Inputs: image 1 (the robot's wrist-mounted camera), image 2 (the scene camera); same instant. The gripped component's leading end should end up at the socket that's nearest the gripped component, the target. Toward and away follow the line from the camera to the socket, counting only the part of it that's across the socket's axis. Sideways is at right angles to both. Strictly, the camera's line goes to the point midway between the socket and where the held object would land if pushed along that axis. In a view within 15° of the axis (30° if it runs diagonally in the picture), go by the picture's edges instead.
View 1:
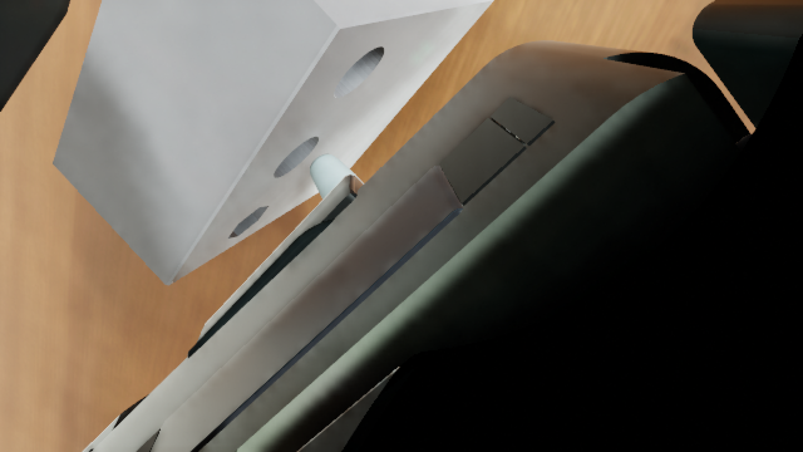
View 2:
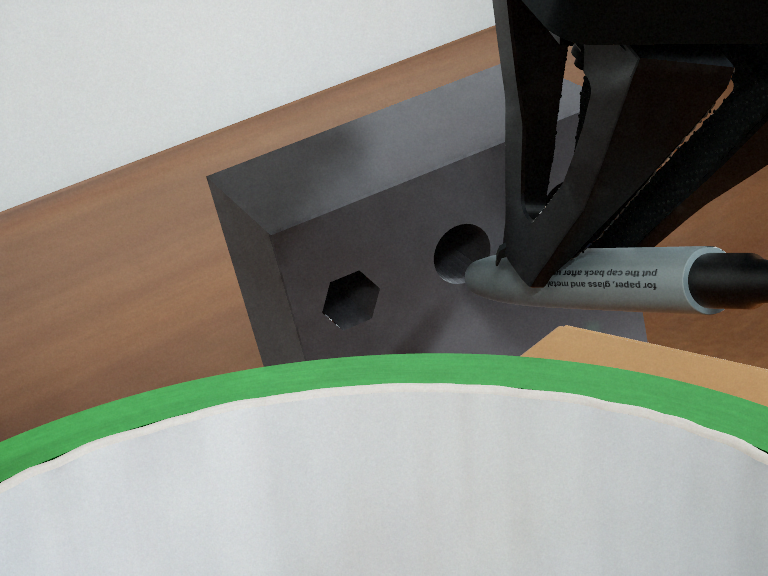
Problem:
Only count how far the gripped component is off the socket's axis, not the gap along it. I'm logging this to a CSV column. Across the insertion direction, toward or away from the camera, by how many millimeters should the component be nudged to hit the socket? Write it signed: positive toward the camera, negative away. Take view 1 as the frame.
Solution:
3.6
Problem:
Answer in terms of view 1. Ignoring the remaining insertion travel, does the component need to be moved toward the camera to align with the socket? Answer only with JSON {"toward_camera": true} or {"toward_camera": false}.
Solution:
{"toward_camera": true}
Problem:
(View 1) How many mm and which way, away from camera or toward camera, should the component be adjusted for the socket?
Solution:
3.6 mm toward the camera.
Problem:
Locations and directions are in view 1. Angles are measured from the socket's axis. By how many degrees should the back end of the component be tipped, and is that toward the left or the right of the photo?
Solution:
5°, toward the right.
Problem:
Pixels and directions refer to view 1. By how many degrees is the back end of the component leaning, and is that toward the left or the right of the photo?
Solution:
5°, toward the left.
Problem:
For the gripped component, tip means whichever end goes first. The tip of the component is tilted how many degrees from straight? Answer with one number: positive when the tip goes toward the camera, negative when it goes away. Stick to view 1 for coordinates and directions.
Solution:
-19°
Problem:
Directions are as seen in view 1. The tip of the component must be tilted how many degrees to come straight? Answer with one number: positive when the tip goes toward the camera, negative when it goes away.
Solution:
+19°
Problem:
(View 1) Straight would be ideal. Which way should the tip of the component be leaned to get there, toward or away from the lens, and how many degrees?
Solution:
Toward the lens, 19°
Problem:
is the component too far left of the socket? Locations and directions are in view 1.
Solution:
no
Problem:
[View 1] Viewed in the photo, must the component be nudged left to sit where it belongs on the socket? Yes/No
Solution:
Yes
